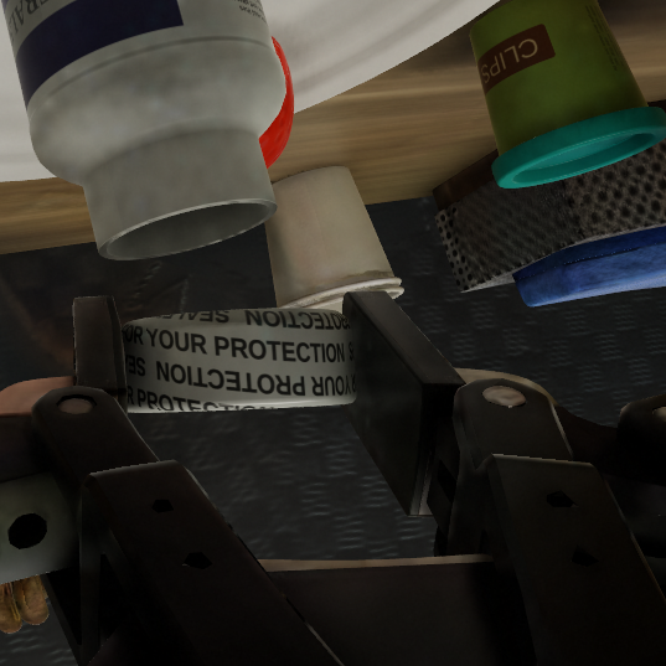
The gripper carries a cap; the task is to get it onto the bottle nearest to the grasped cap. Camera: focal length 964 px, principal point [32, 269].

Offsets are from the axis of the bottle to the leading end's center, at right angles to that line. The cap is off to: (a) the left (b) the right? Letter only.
b

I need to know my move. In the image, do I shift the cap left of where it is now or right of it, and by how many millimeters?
Left of it, 3.2 mm

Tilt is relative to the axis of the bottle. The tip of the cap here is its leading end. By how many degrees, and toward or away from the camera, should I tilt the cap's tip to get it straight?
3 degrees, away from the camera.

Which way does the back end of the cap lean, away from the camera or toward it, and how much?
Away from the camera, 3 degrees.

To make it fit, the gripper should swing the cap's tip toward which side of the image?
Left

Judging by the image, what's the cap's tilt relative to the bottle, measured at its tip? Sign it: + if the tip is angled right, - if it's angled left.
11°

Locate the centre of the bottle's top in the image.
[187, 232]

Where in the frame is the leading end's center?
[229, 318]

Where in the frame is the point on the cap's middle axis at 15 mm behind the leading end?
[235, 406]

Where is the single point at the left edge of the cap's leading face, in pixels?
[116, 325]

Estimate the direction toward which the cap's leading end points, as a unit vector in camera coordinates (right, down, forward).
[-0.04, -0.99, 0.14]

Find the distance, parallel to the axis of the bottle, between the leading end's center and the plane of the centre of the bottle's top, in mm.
16.5 mm

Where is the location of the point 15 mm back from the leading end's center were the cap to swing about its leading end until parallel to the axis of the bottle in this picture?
[251, 404]

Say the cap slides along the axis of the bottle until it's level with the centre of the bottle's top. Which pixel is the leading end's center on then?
[205, 228]

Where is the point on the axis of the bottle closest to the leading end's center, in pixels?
[210, 322]

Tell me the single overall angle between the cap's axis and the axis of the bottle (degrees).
11°
